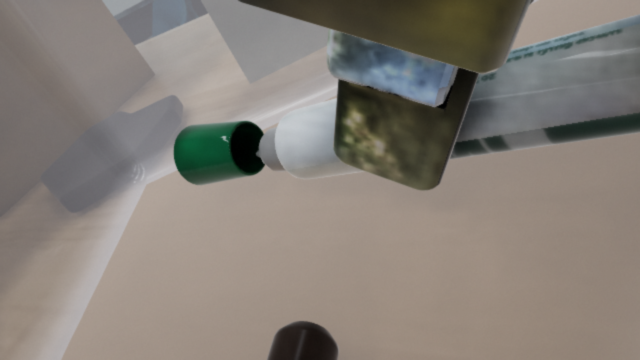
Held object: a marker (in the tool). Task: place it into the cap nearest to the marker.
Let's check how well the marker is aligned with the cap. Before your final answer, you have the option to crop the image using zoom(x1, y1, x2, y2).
zoom(220, 90, 380, 250)
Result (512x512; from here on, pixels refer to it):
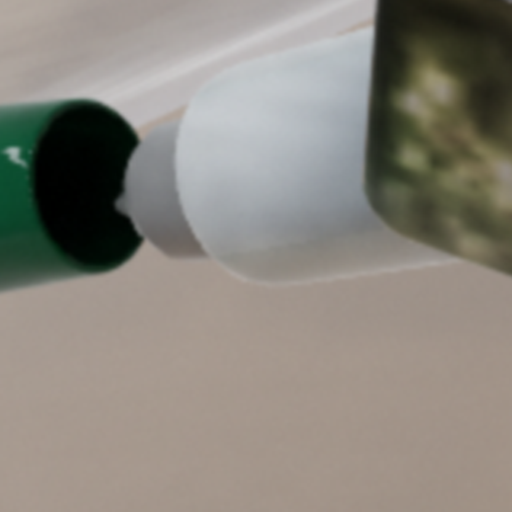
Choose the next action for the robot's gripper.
Tilt the marker's back end 3° down in the image and 3° farther from the camera, pivoting on its leading end. Shift the marker 1.9 mm up in the image and 1.3 mm closer to the camera. Then push it straight in.
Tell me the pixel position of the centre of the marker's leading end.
[119, 205]
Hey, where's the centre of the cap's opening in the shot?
[94, 186]
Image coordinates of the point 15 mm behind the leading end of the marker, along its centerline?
[246, 178]
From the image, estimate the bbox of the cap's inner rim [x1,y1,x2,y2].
[33, 106, 150, 266]
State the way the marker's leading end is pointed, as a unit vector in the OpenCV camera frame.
[-0.75, 0.10, 0.65]
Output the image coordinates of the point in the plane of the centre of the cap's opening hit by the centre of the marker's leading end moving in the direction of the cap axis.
[108, 206]
